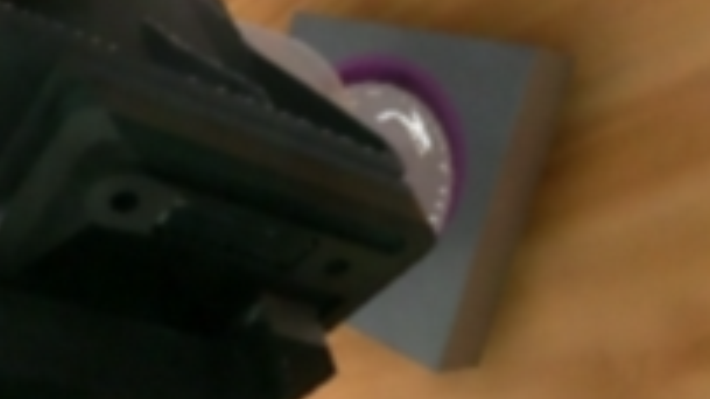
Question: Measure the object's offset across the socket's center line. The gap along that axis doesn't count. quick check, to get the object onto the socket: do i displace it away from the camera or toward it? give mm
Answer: away from the camera, 12.3 mm
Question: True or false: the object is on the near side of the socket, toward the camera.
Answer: True
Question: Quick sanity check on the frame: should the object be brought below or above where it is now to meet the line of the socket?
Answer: Above
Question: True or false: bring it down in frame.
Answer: False
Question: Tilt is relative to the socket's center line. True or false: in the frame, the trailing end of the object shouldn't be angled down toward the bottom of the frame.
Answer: False
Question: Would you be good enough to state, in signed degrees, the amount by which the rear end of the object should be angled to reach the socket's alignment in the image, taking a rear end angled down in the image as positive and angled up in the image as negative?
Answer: +3°
